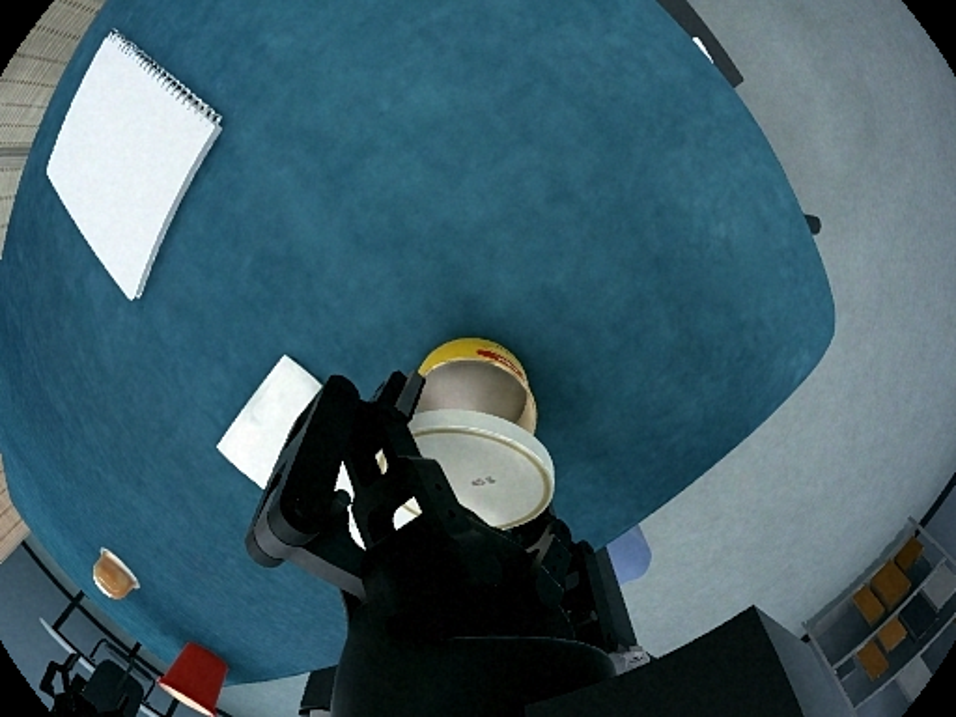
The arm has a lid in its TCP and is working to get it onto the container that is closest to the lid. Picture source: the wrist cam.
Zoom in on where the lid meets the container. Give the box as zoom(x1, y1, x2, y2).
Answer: zoom(350, 300, 630, 580)
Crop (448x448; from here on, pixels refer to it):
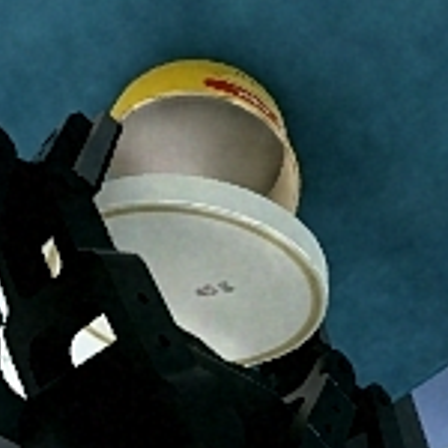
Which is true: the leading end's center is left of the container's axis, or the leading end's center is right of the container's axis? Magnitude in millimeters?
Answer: left, 0.1 mm
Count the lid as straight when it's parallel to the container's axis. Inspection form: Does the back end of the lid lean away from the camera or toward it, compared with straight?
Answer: The back end leans 17° away from the camera.
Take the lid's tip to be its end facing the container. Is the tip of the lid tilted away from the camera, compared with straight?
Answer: No
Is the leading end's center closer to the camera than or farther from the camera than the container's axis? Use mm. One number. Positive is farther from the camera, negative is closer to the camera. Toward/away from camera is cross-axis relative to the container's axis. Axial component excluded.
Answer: 1.4
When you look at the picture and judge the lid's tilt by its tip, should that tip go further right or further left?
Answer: The tip should go further left.
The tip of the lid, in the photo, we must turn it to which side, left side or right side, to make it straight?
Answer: left
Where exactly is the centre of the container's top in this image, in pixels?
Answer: (192, 192)
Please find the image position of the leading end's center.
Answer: (185, 274)
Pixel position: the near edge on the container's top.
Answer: (200, 89)
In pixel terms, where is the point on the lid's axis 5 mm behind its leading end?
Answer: (183, 289)
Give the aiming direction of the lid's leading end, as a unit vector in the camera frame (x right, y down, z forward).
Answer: [0.11, -0.58, 0.80]
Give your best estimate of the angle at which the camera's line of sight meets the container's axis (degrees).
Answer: 28°
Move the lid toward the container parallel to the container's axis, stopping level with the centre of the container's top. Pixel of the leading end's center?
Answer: (191, 195)
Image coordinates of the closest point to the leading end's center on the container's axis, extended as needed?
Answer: (186, 270)
